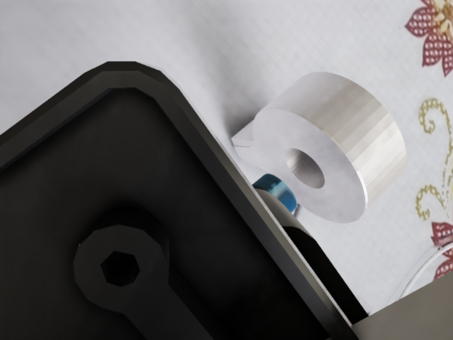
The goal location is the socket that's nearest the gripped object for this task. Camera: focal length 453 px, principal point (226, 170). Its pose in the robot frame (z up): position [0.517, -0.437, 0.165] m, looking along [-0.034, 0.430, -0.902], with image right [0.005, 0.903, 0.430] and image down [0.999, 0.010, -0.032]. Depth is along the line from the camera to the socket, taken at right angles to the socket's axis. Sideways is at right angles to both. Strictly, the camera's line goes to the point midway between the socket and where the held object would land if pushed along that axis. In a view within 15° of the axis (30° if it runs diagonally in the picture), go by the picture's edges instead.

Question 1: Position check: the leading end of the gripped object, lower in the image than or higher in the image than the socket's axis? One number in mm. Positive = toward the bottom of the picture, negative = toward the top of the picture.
0.0
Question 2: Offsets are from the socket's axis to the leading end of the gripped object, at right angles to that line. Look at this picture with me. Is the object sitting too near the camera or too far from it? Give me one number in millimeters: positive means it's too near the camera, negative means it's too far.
+3.3 mm
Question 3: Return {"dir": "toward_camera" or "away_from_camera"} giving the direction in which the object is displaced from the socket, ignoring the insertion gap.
{"dir": "toward_camera"}
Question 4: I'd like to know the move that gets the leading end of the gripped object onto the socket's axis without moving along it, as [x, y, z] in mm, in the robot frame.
[1.0, 0.8, -3.1]
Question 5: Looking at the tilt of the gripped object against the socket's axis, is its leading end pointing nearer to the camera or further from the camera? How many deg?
Nearer, 2°
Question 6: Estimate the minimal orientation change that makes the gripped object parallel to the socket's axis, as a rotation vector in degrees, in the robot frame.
[-2, -1, 0]
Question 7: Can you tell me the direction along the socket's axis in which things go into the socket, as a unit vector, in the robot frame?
[-0.62, 0.79, 0.00]
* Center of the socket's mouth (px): (304, 168)
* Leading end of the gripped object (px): (280, 191)
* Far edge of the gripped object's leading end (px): (274, 197)
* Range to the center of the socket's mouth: 15.5 cm
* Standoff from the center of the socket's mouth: 13.7 mm
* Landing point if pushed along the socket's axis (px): (307, 165)
